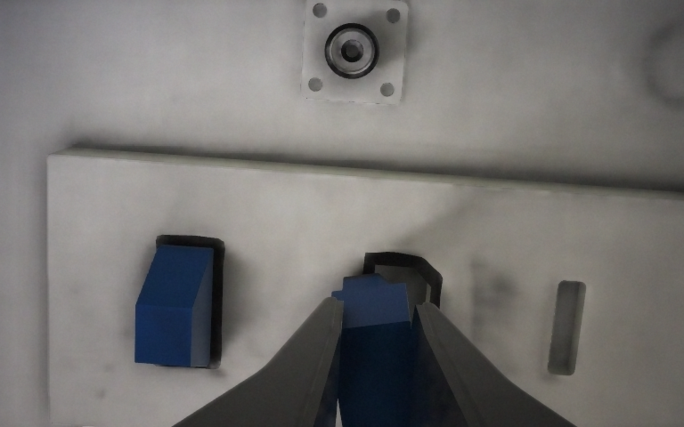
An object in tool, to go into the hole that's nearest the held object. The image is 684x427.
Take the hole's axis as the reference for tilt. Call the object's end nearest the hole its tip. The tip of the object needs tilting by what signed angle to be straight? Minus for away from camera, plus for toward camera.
-4.0°
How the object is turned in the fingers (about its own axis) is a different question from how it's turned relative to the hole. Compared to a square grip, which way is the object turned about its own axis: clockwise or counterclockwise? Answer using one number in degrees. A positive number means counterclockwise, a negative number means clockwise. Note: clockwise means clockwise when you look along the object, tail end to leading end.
11.4
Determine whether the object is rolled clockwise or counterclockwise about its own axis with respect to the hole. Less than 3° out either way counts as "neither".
Counterclockwise
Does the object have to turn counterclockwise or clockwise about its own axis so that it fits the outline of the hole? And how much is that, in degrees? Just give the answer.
12.0° clockwise
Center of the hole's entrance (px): [399, 318]
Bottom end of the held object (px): [376, 321]
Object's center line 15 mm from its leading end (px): [377, 360]
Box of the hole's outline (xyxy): [367, 264, 430, 368]
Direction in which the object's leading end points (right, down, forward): [0.03, -0.27, 0.96]
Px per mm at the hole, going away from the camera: 5.5
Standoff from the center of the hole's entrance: 1.9 mm
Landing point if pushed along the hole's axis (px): [376, 317]
